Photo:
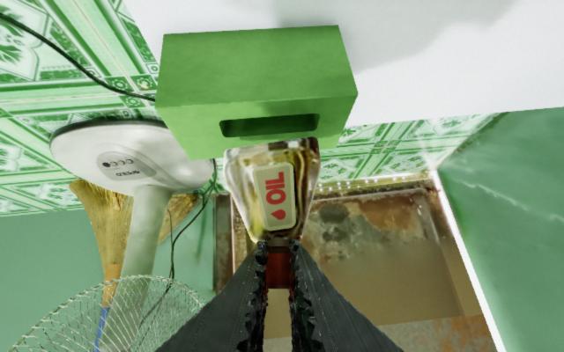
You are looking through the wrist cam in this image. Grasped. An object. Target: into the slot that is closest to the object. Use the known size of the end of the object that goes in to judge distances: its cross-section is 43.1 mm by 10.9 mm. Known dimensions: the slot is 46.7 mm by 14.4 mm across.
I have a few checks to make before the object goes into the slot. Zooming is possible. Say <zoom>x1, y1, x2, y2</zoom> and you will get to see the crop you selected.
<zoom>110, 30, 430, 350</zoom>
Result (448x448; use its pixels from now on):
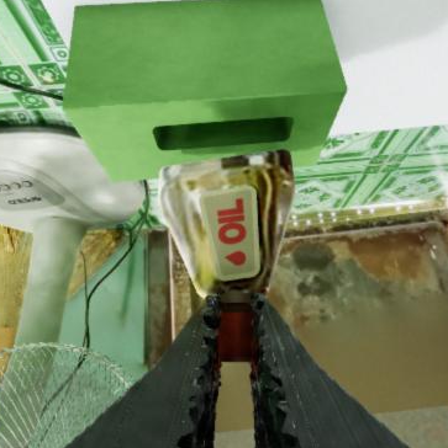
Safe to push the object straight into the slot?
Not yet. Roll the object 9° clockwise, as seen from its tail end. Then push it straight in.
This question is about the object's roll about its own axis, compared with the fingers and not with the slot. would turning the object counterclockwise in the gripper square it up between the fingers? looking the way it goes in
no
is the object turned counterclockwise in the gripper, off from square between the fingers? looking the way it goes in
yes
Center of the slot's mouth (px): (224, 134)
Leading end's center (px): (225, 163)
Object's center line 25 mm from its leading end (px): (231, 234)
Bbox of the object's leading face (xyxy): [158, 145, 289, 179]
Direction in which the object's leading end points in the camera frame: [-0.09, -0.91, 0.41]
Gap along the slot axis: 11.2 mm
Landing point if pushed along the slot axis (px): (222, 135)
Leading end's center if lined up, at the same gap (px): (227, 162)
